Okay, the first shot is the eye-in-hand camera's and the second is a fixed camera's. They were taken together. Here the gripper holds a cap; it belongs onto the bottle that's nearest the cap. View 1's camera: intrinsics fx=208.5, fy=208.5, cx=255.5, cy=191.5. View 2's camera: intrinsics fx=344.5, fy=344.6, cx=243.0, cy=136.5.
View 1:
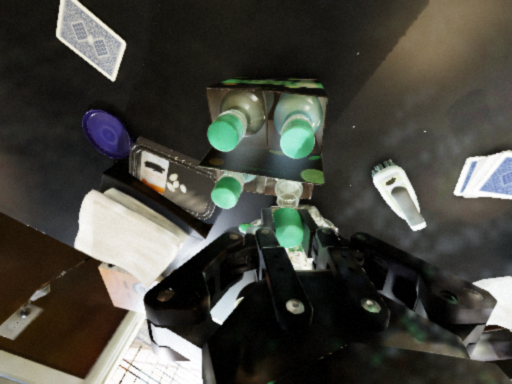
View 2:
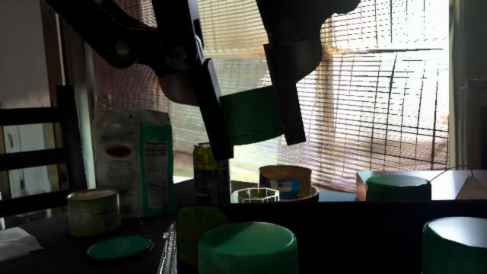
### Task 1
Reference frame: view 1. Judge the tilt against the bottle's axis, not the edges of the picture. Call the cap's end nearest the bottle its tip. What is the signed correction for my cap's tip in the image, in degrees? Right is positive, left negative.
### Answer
10°
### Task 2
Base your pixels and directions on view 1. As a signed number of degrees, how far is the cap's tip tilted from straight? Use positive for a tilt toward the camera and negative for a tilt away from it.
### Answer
-3°
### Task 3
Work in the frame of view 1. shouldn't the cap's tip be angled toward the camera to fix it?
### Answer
yes
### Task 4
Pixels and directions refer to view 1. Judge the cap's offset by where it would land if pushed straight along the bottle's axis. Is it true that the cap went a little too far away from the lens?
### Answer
Yes
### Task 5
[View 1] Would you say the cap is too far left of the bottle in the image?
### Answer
Yes
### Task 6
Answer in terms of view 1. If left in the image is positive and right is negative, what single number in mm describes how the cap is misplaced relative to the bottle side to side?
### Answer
+1 mm
